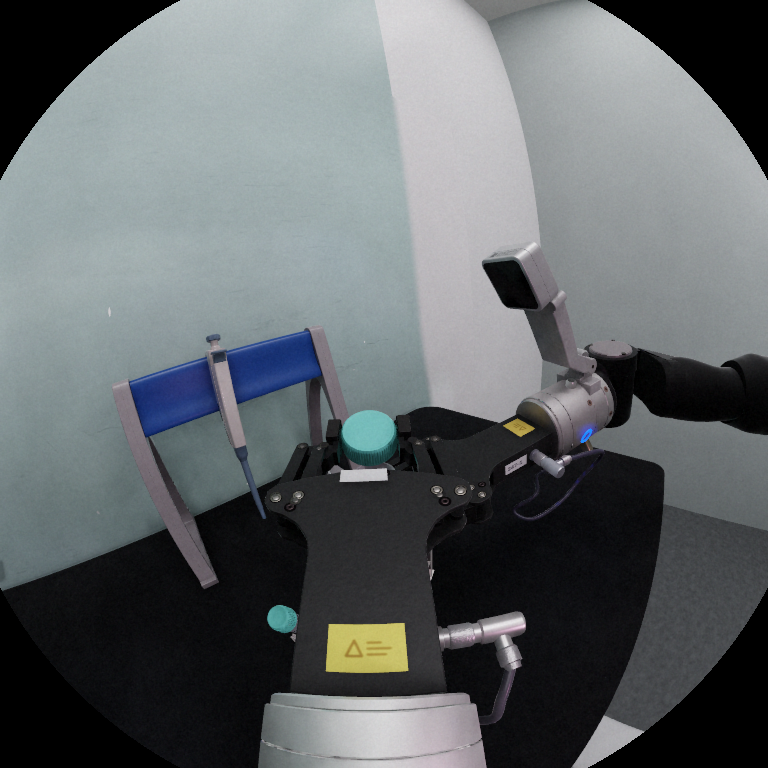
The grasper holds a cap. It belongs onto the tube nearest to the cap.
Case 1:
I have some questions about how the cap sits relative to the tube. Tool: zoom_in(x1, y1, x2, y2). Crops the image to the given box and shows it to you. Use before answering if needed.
zoom_in(320, 390, 430, 500)
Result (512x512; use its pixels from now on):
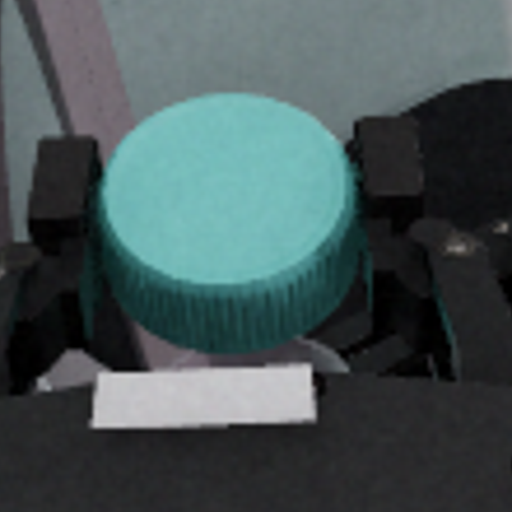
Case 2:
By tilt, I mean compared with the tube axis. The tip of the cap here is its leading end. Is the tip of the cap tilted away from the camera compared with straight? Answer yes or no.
yes
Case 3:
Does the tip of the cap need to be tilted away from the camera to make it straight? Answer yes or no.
no
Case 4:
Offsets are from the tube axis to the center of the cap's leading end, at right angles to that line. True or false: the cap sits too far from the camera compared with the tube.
True
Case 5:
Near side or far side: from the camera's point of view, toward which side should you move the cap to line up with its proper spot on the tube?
Near side
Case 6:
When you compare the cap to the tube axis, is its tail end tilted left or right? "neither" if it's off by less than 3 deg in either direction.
neither
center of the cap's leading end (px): (232, 247)
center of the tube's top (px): (249, 389)
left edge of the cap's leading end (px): (105, 263)
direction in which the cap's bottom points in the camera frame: [0.03, 0.73, 0.68]
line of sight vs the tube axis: 54 deg
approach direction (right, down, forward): [0.10, 0.94, 0.32]
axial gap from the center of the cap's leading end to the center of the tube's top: 19.9 mm
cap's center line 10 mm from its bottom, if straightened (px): (222, 182)
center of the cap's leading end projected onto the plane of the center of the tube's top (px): (249, 367)
